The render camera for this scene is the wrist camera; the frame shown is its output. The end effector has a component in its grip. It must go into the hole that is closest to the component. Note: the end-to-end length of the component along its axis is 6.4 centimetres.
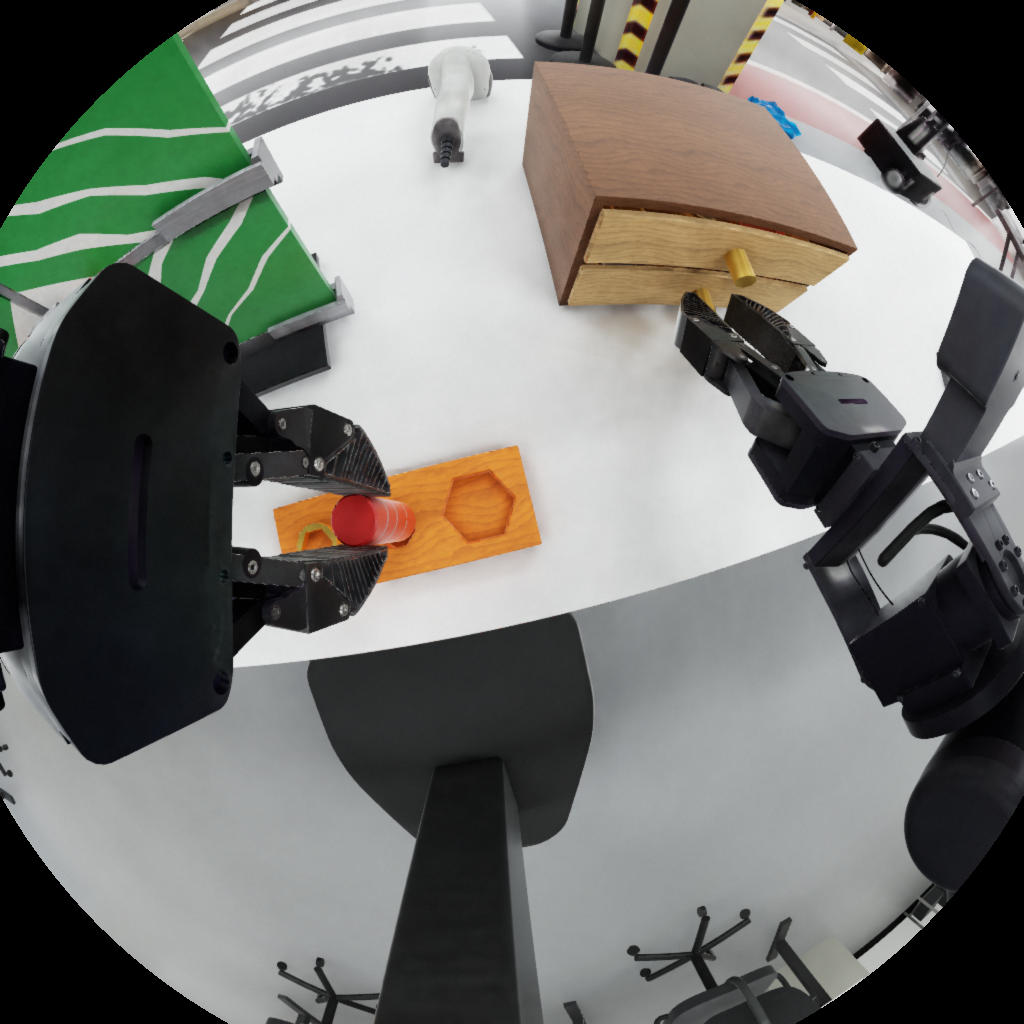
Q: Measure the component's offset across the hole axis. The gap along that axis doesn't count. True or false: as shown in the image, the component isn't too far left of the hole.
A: True

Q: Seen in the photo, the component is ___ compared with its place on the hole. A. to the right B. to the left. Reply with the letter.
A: A

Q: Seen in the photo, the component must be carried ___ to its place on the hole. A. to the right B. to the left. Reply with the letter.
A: B

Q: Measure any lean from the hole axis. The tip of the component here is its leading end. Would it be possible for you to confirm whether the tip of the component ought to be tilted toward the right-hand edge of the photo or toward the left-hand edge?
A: It ought to be tilted toward the left-hand edge.

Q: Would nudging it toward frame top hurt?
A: Yes

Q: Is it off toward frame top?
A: Yes
